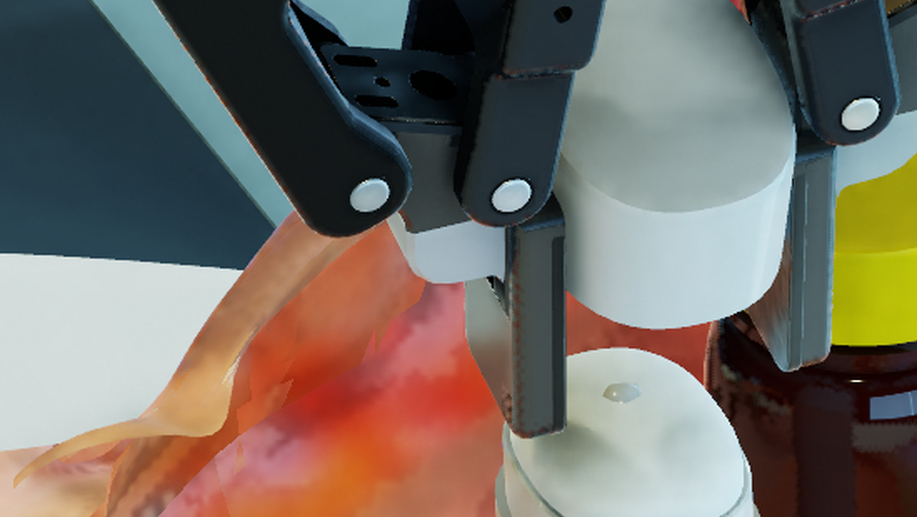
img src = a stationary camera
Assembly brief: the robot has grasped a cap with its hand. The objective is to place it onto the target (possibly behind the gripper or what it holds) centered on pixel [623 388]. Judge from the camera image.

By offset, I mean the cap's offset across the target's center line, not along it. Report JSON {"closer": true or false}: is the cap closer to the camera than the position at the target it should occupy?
{"closer": true}
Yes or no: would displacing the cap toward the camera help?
No
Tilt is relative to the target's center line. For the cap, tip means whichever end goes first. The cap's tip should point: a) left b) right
b
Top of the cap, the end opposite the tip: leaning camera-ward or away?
Camera-ward
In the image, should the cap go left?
Yes
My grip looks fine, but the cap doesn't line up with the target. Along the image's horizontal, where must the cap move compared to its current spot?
To the left of it.
